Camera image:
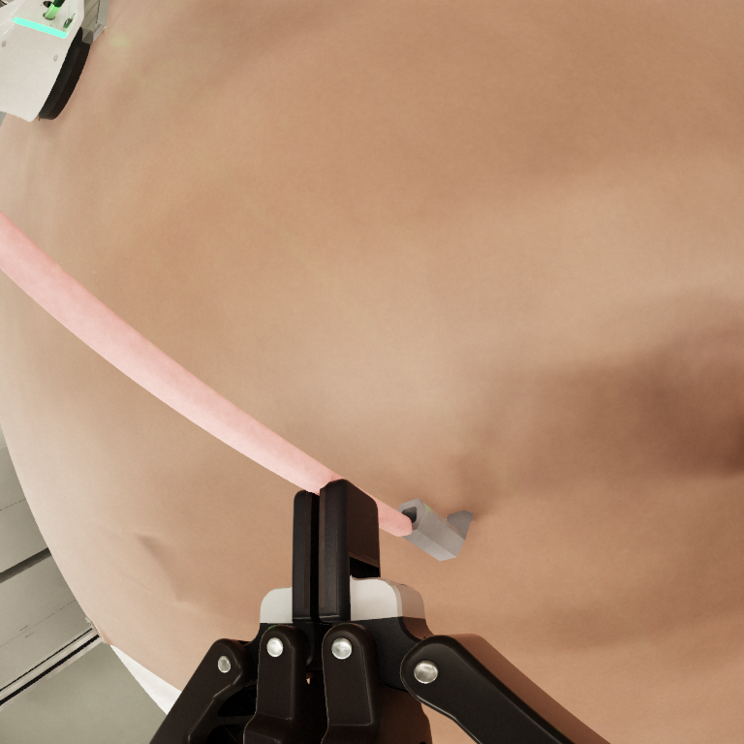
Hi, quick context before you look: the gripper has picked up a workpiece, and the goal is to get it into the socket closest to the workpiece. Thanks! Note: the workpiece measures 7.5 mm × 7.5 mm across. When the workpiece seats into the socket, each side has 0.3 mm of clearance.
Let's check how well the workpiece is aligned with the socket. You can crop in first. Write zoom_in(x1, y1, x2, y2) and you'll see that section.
zoom_in(350, 490, 450, 590)
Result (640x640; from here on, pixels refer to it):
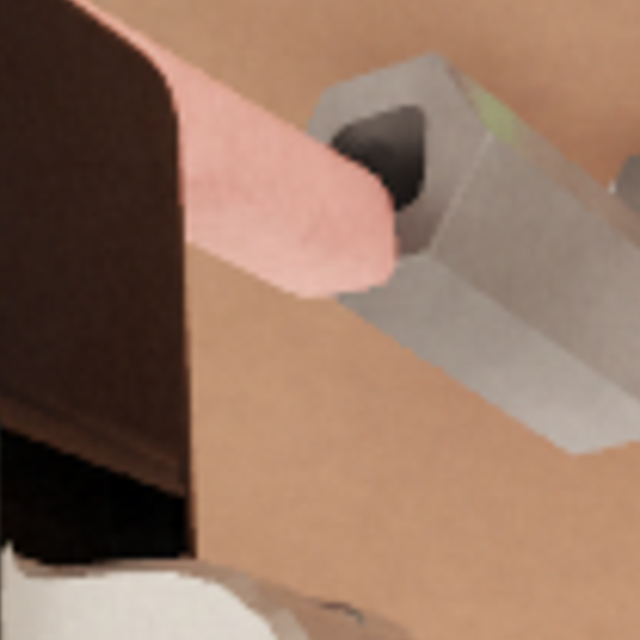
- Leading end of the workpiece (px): (352, 244)
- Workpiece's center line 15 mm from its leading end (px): (255, 192)
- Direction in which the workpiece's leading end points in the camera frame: [0.45, 0.54, 0.71]
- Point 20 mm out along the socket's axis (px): (187, 24)
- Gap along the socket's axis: 1 mm
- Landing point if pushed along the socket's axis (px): (363, 251)
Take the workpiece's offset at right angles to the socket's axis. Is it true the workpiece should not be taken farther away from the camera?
No
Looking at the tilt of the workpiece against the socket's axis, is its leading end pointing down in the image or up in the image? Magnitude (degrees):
Up, 3°
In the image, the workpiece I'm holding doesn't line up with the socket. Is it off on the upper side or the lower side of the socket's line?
lower
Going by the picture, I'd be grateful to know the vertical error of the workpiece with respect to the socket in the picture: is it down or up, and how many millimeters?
Down, 5 mm
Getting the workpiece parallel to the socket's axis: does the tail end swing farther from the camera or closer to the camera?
Farther
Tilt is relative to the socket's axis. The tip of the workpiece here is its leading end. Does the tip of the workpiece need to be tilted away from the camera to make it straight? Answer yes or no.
no
